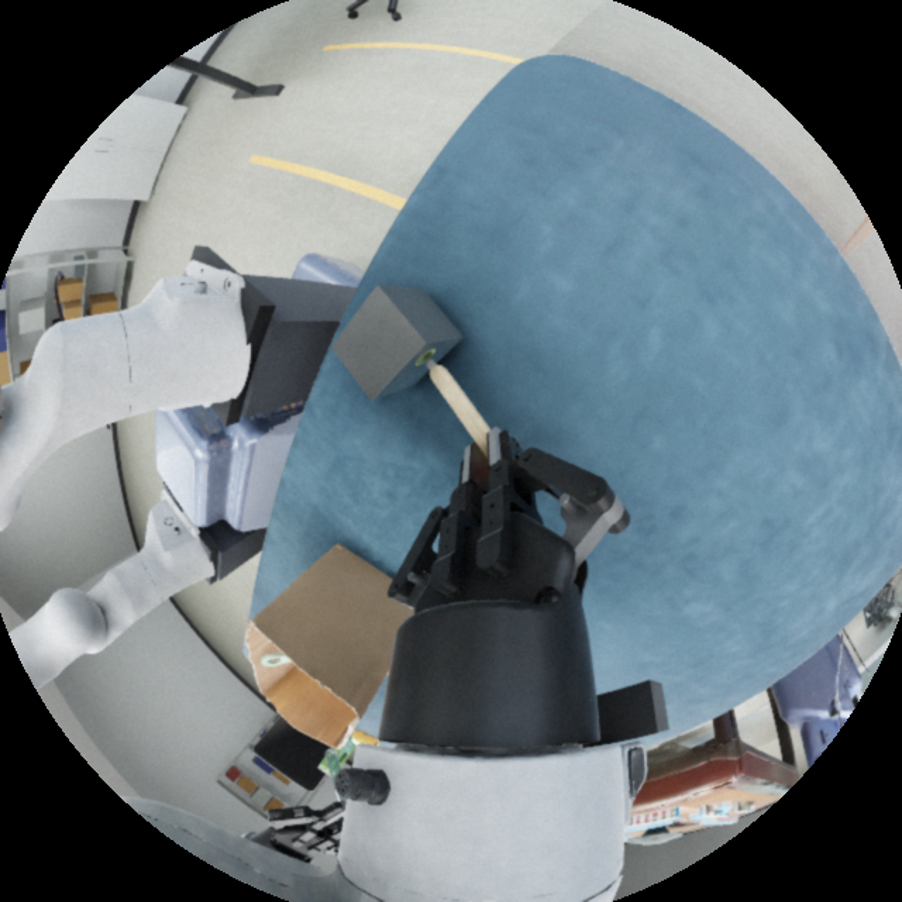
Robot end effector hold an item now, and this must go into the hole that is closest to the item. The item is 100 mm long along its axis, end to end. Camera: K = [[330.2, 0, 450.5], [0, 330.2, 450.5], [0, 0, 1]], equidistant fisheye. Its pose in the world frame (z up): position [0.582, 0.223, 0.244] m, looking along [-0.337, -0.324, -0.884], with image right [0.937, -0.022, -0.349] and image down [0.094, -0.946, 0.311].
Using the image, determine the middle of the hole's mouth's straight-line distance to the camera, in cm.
22.5 cm

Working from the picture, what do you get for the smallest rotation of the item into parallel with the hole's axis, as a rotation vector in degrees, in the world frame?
[4, 3, 1]

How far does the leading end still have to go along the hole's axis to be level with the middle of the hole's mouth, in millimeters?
2.7 mm

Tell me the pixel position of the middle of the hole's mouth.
(425, 357)

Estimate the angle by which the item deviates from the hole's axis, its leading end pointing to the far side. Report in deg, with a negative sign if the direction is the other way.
4

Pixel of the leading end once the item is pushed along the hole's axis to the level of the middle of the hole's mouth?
(426, 357)

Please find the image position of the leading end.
(428, 360)

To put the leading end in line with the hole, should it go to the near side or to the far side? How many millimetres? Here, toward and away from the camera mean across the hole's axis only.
Unclear from this view: somewhere between 12.0 mm to the near side and 6.0 mm to the far side. I'd look again from closer, or from another side.

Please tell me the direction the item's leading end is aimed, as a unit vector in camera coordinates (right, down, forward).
[-0.58, -0.82, 0.04]

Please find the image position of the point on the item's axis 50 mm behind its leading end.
(471, 420)
